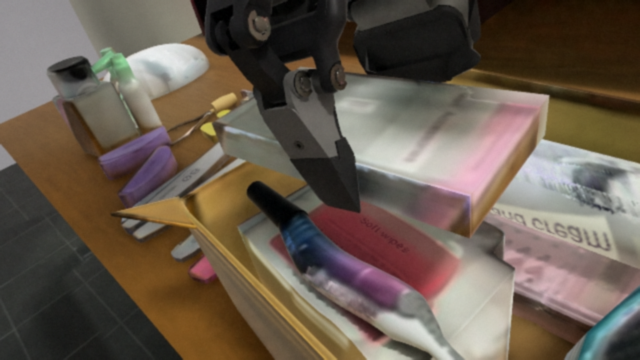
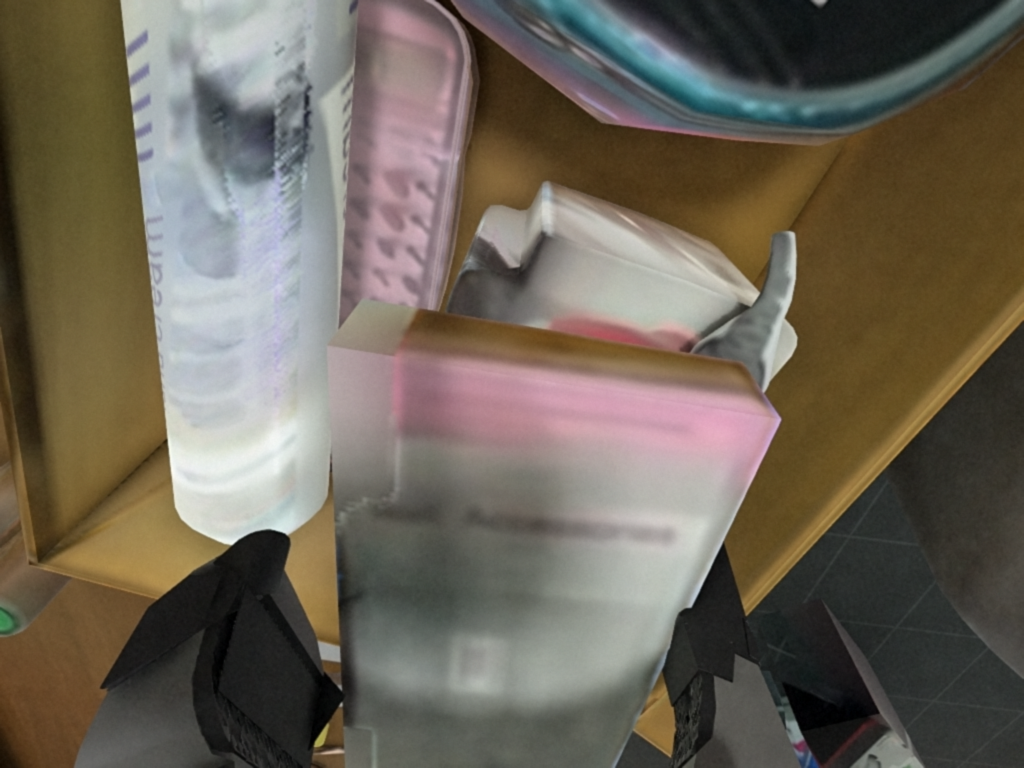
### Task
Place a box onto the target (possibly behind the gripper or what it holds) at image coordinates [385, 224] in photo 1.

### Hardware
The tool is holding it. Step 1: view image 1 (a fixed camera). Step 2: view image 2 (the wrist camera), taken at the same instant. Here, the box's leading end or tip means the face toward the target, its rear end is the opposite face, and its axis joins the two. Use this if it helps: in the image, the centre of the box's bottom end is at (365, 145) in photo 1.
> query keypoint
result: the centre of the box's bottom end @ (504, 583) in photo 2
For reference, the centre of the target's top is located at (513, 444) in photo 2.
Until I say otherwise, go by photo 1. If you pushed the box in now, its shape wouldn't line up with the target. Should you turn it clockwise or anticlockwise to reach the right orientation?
Turn it clockwise.
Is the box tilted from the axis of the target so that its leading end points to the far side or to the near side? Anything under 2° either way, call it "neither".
neither
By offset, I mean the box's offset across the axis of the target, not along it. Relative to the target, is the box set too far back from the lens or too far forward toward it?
Too far back from the lens, 1.8 mm.
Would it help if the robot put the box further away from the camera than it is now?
No
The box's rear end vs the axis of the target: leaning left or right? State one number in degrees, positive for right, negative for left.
0
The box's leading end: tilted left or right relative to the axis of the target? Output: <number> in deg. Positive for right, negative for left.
0
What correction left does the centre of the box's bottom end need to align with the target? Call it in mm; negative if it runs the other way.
-3.5
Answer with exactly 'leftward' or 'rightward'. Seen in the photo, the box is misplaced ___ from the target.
leftward
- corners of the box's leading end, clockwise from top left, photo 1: (224, 153), (307, 94), (545, 134), (473, 239)
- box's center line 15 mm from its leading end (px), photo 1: (361, 118)
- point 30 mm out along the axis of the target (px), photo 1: (379, 181)
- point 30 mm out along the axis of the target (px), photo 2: (508, 509)
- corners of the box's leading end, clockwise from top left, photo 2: (362, 298), (745, 355), (586, 745), (361, 717)
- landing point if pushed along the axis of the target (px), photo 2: (514, 454)
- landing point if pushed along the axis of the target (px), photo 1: (379, 223)
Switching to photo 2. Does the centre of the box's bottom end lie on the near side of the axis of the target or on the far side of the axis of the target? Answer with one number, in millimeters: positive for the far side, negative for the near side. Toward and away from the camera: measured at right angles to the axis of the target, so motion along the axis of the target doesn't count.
3.9
